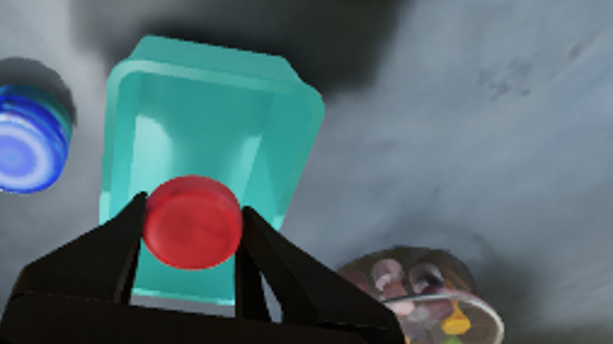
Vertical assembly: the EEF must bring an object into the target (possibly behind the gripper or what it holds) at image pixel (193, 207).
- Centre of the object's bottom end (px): x=192, y=216
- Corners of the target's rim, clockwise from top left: x=119, y=67, x=319, y=99, x=242, y=301, x=103, y=284
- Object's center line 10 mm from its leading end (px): x=192, y=233
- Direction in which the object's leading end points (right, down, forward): [0.02, -0.57, 0.82]
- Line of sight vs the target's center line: 41 degrees
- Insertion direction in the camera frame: [0.03, -0.65, 0.76]
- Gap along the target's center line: 5.5 mm
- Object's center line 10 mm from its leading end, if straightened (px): x=191, y=236
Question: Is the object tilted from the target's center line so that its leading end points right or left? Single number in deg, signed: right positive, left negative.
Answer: -1
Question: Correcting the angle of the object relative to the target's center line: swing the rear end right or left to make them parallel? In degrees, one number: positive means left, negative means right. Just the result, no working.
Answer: 1
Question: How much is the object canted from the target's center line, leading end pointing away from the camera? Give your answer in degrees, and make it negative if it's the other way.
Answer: 6
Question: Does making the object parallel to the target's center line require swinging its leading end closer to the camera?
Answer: Yes
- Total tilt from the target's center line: 7 degrees
